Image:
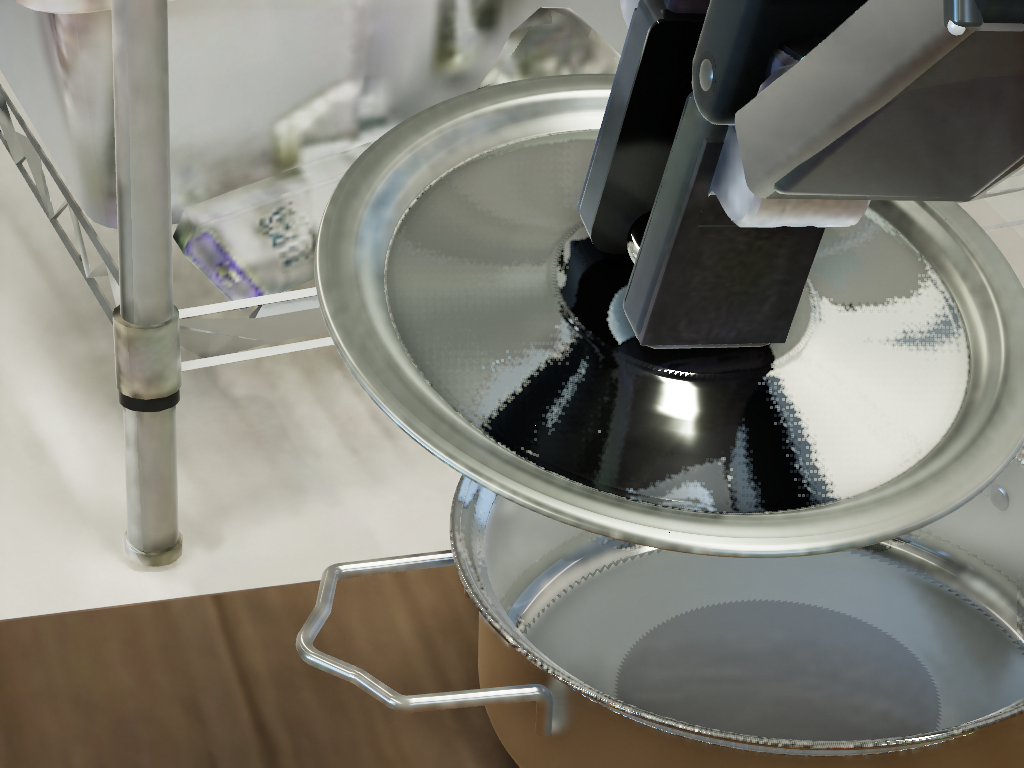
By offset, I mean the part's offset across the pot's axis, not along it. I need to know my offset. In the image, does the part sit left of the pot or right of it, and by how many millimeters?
Left of it, 18.3 mm

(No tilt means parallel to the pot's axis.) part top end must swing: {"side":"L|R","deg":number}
{"side":"L","deg":8}

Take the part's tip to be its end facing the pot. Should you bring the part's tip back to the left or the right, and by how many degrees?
The right, 8°

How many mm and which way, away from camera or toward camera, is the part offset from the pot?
16.5 mm toward the camera.

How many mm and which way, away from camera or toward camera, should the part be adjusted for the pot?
16.5 mm away from the camera.

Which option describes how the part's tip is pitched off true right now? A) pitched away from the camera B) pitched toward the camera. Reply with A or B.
A

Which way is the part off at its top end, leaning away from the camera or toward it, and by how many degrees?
Toward the camera, 7°

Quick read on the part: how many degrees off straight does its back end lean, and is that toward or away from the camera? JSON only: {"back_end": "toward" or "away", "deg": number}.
{"back_end": "toward", "deg": 7}
